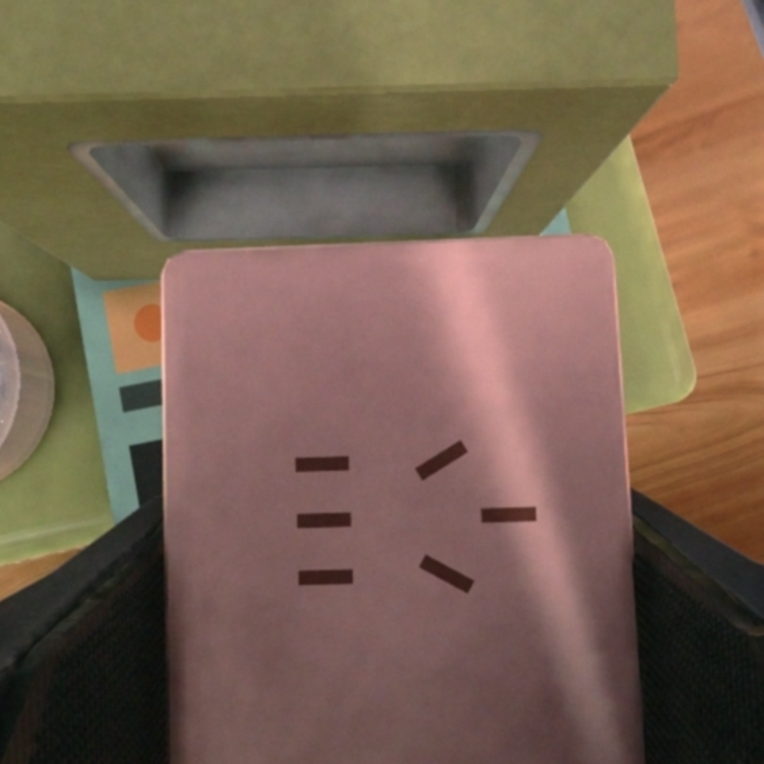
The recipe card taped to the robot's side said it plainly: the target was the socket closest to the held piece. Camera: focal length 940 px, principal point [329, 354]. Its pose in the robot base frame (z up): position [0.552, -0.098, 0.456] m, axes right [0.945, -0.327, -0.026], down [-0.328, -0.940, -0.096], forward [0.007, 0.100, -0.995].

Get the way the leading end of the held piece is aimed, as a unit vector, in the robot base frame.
[0.30, 0.96, -0.01]
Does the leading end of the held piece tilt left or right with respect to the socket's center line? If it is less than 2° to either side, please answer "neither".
neither
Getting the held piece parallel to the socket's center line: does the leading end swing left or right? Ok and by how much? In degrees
right, 1°
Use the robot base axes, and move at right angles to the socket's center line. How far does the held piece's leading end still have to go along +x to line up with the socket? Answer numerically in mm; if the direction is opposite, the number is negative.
-11
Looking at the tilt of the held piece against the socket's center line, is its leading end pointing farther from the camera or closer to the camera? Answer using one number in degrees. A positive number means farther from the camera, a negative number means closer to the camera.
+1
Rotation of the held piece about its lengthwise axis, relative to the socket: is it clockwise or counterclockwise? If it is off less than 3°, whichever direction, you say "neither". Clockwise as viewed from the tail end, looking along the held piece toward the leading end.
neither
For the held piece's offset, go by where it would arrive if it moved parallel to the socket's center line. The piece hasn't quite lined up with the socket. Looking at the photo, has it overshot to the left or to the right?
It has overshot to the right.
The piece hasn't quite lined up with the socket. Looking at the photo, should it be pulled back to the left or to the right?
It should be pulled back to the left.
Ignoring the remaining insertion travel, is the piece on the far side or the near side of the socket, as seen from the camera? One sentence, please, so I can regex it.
It is on the near side.
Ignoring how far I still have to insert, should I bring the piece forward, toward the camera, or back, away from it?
I should bring it back.
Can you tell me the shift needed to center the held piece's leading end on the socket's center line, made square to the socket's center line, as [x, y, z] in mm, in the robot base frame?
[-10.9, 3.6, -15.0]
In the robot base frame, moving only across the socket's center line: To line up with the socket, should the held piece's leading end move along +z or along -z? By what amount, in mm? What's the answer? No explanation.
-z, 15 mm
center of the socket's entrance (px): [312, 196]
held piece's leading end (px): [382, 278]
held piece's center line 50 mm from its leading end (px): [394, 598]
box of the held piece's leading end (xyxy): [161, 227, 612, 312]
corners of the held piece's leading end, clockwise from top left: [161, 246], [612, 227], [536, 300], [226, 312]
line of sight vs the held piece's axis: 79°
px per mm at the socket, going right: 5.6
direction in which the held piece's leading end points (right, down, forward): [-0.03, -0.99, 0.11]
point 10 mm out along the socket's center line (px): [313, 252]
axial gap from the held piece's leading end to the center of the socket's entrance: 18 mm
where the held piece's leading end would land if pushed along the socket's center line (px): [379, 170]
